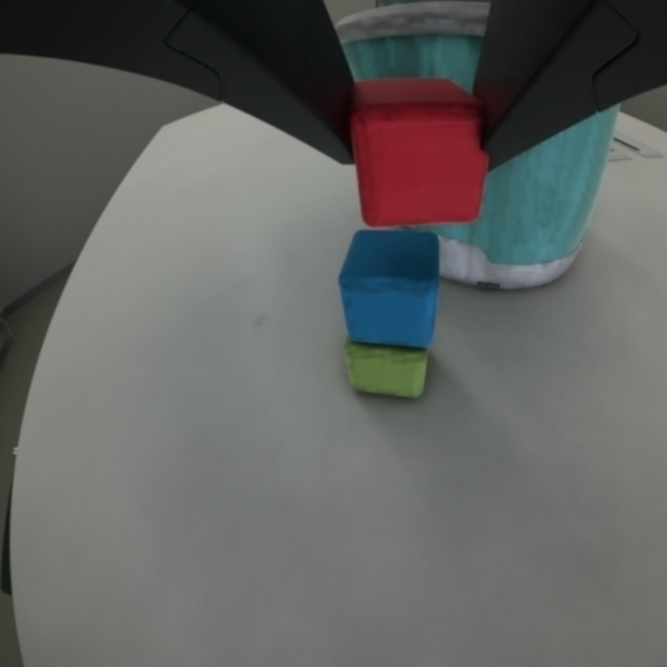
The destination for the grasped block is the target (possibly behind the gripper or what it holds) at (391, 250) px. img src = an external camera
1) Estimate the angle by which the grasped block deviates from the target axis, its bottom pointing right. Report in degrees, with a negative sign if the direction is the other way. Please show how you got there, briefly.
Bottom at [412, 196]
20 mm back along its center line: [412, 115]
If it were straight, that would be at [409, 113]
The difference has a component of 2.3 px right
At about 4.91 px/mm, that's 2.3 / 4.91 = 0.5 mm
Its upper end leans asin(0.5 / 20) = 1° that way, so its bottom points left
Answer: -1

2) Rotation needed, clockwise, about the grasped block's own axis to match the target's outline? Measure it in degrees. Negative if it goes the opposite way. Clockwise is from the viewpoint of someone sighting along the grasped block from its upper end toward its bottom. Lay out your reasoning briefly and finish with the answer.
Across its bottom, its midline runs from [360, 200] to [462, 194]
Matched to the target, that would run from [361, 194] to [464, 200]
So it's rolled about 13° counterclockwise
Answer: 13

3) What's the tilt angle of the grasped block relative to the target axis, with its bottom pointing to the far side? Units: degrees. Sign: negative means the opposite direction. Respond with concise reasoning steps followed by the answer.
If it were straight, the grasped block would be seen about 65° from end-on
It's seen about 58° from end-on
Its upper end leans 65 - 58 = 7° to the near side, so its bottom points to the far side
Answer: 7

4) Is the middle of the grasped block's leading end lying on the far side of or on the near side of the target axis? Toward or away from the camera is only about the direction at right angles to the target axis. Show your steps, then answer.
Bottom at [412, 196], target at [391, 250]
Gap along the axis ≈ 18.0 mm
Pushed straight on, it lands at [413, 257]
Its miss has a component of 7.5 px to the near side
Scale that way ≈ 2.11 px/mm
Offset = 7.5 / 2.11 = 3.6 mm
Answer: Near side

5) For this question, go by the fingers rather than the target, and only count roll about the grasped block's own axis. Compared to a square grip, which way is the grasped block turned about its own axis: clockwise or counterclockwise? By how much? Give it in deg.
Counterclockwise, 14°

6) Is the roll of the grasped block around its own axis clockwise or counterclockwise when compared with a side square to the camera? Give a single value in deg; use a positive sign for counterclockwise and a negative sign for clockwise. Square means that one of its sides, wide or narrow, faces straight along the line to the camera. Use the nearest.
11
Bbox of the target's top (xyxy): [336, 226, 437, 281]
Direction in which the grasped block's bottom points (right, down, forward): [0.14, 0.56, 0.81]
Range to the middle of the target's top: 9.1 cm
